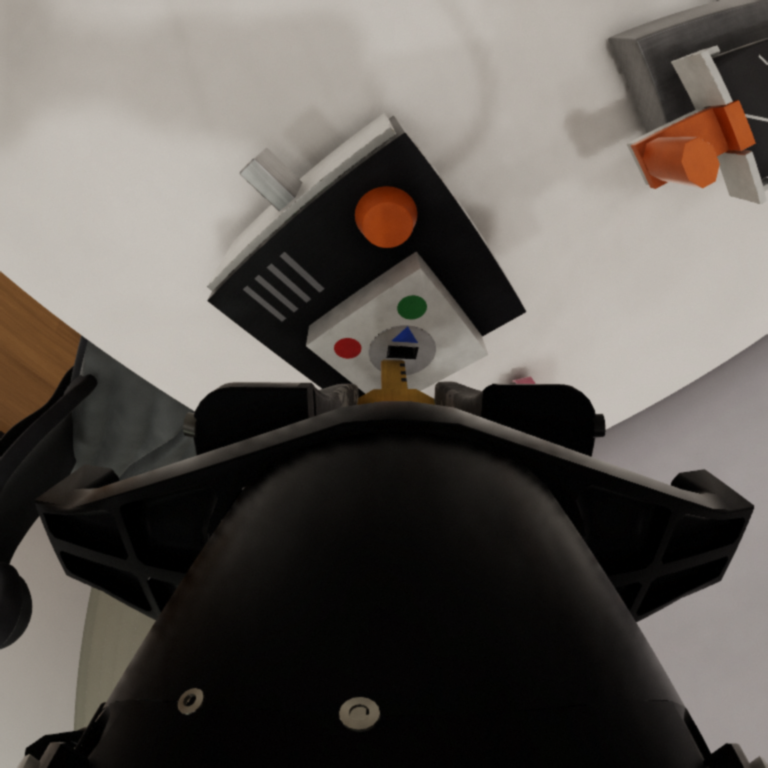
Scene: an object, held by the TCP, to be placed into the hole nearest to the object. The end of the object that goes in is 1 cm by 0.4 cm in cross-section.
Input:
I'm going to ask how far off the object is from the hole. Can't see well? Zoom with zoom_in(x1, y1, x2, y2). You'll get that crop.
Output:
zoom_in(330, 340, 440, 450)
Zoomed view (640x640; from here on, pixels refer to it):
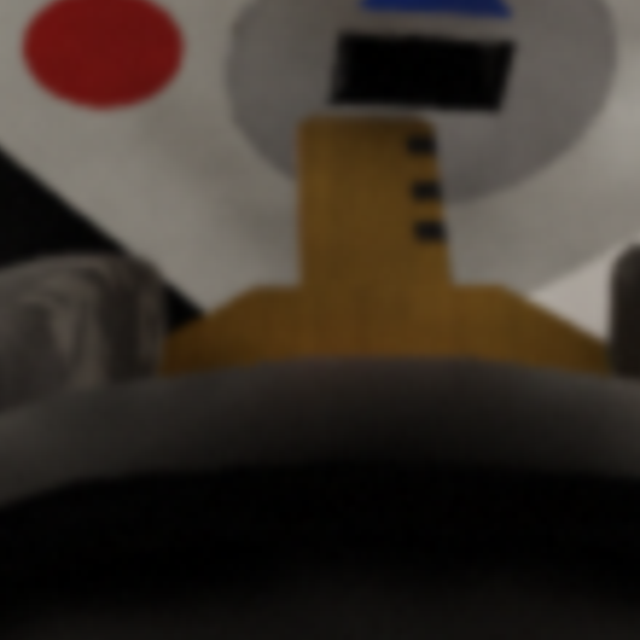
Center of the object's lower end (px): x=363, y=124
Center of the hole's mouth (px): x=421, y=72
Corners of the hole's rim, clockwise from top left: x=347, y=38, x=506, y=47, x=492, y=106, x=337, y=98
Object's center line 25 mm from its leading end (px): x=376, y=324
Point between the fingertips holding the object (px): x=385, y=432
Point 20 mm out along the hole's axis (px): x=445, y=266
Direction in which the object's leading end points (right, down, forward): [-0.02, -0.56, 0.83]
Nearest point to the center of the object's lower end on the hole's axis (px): x=428, y=124
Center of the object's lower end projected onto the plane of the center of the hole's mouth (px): x=358, y=73
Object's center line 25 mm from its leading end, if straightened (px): x=388, y=385
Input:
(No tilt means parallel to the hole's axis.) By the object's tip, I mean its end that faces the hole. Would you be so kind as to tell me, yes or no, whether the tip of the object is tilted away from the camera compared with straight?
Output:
Yes
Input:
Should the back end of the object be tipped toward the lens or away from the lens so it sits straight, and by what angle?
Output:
Away from the lens, 12.8°
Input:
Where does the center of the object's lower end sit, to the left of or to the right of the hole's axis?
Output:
Left
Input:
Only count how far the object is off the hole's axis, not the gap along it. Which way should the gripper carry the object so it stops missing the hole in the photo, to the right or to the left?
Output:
It should carry it to the right.
